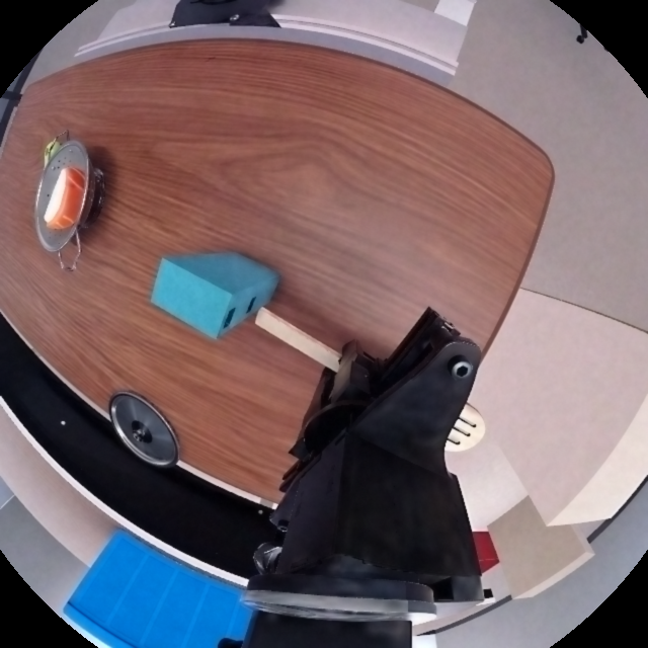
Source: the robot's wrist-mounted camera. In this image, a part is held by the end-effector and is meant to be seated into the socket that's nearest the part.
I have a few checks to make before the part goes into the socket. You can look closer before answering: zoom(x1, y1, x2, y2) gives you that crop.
zoom(230, 280, 340, 390)
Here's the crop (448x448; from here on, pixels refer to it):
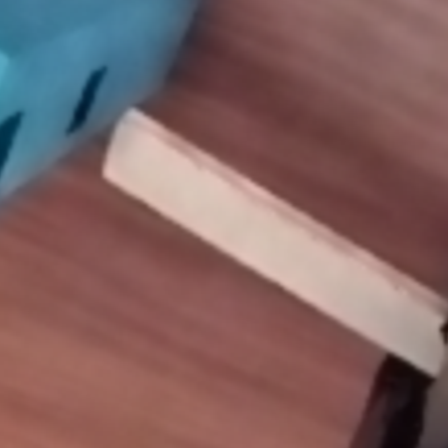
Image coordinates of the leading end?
[112, 137]
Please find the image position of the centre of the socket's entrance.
[86, 100]
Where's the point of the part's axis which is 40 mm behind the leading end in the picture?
[402, 312]
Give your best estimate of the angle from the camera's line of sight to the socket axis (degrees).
77°
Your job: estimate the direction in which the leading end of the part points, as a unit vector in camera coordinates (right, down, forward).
[-0.86, -0.51, -0.05]
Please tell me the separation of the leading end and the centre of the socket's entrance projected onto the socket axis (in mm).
6 mm
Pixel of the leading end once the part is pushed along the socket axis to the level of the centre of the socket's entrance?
[68, 115]
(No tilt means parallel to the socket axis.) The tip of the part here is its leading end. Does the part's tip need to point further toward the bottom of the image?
Yes
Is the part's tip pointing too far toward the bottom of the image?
No
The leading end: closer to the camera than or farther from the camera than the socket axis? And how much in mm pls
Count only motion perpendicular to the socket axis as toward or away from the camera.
Can't tell exactly from this view: probably between 13 mm closer and 3 mm closer. A closer look or another angle would help.
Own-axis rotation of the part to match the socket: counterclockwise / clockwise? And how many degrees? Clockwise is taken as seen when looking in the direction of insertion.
Hard to tell from this view: somewhere between 21° clockwise and 8° counterclockwise. I'd look again from closer, or from another side.
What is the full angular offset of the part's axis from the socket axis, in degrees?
4°
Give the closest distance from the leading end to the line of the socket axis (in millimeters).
6 mm
